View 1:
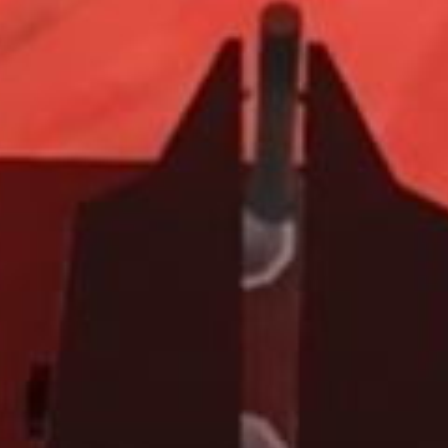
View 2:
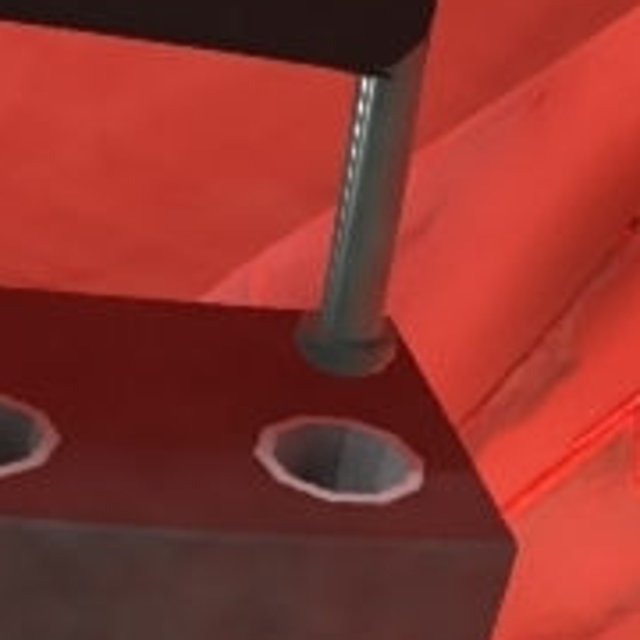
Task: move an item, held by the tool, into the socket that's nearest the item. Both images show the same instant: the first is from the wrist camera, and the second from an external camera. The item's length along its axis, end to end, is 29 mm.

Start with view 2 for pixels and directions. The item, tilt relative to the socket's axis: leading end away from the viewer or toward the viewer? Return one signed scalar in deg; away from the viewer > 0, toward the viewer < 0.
1

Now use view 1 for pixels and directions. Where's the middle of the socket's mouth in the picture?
(236, 239)

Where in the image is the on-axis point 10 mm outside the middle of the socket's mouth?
(236, 180)

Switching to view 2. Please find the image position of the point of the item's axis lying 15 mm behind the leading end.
(382, 127)

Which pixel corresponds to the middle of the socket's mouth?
(340, 457)

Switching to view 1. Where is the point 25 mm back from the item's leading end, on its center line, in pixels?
(279, 44)

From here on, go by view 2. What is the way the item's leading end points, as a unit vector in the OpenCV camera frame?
[-0.08, 0.94, 0.33]

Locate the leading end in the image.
(342, 363)

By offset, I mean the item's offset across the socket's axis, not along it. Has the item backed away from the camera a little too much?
No

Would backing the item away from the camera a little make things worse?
No

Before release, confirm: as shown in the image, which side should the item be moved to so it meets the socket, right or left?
Right

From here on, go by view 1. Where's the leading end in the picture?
(272, 208)

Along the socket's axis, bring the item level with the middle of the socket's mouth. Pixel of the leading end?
(271, 258)

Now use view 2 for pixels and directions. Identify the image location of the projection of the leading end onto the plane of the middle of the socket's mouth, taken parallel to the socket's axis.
(319, 483)

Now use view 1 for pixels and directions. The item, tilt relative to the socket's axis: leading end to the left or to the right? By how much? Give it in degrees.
left, 1°
